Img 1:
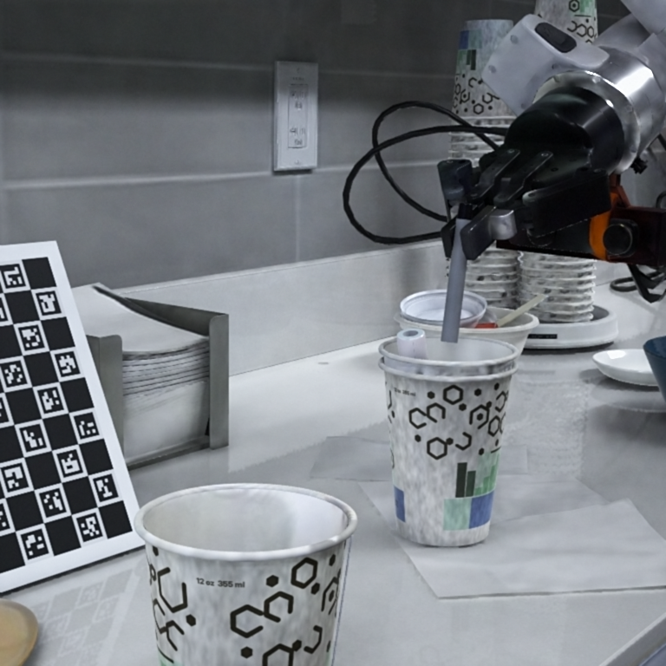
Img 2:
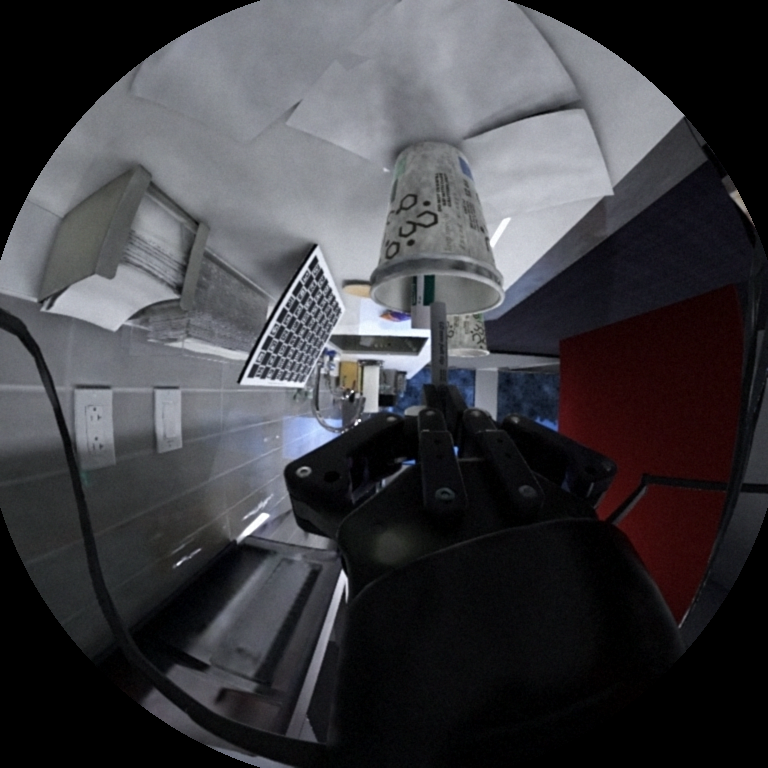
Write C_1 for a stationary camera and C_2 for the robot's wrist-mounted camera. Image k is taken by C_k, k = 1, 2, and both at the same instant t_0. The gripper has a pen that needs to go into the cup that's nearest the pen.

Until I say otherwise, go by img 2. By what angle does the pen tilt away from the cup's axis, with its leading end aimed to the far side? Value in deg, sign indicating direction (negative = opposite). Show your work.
If it were straight, the pen would be seen about 72° from end-on
It's seen about 64° from end-on
Its tail end leans 72 - 64 = 8° to the near side, so its leading end points to the far side
Answer: 8
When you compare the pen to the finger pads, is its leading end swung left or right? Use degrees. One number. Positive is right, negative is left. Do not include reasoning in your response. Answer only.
0
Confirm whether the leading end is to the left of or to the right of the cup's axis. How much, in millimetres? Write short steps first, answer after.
Leading end at [437, 305], cup at [437, 299]
Gap along the axis ≈ 4.3 mm
Pushed straight in, it lands at [437, 299]
Its miss has a component of 0.9 px right
Scale that way ≈ 1.5 px/mm
Offset = 0.9 / 1.5 = 0.6 mm
Answer: 0.6 mm right
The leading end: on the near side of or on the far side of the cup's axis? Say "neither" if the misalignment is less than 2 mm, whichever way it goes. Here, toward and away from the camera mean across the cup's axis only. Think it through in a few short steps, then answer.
Img 2: leading end at [437, 305], cup at [437, 299]
Img 1: leading end at [449, 341], cup at [448, 348]
Let g be the gap along the axis, d the offset away from img 2's camera, and s the offset to the right in img 2
s ≈ 0.6 mm
In img 2 it looks 4.1 mm out along the axis: 0.95 g + 0.33 d = 4.1
In img 1 it looks 4.1 mm out along the axis: 0.98 g - 0.18 d - 0.07 s = 4.1
Solving: g = 4.3 mm, d = 0.2 mm
Answer: neither
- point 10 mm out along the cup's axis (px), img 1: [448, 333]
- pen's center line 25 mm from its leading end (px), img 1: [453, 303]
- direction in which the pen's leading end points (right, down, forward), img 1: [-0.12, 0.99, 0.06]
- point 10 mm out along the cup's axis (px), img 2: [437, 313]
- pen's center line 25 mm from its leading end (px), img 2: [438, 340]
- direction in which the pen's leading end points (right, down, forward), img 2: [0.04, -0.98, 0.18]
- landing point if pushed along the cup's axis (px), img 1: [448, 348]
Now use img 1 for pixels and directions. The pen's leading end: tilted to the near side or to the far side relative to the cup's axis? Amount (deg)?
7° to the near side
